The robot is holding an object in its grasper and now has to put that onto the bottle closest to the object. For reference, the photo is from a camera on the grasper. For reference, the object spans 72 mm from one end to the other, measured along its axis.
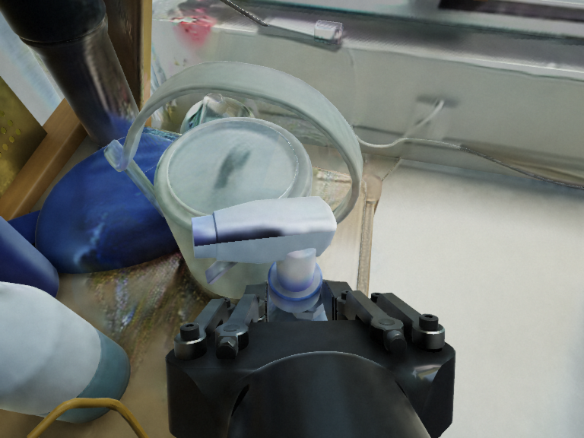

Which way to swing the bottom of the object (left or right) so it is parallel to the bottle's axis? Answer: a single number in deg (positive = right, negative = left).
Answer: 0
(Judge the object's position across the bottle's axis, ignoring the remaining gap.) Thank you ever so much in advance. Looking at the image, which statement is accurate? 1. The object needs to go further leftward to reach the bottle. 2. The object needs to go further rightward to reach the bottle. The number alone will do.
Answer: 2
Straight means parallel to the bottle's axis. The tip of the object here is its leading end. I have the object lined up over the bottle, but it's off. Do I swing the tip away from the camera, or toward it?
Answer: Away from the camera.
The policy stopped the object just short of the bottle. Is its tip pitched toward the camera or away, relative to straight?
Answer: Its tip is pitched toward the camera.
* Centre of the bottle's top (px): (307, 293)
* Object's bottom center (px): (294, 288)
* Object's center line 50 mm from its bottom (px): (297, 241)
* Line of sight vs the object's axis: 29 deg
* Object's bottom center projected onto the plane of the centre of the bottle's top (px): (294, 292)
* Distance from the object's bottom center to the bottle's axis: 8.0 mm
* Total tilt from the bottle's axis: 5 deg
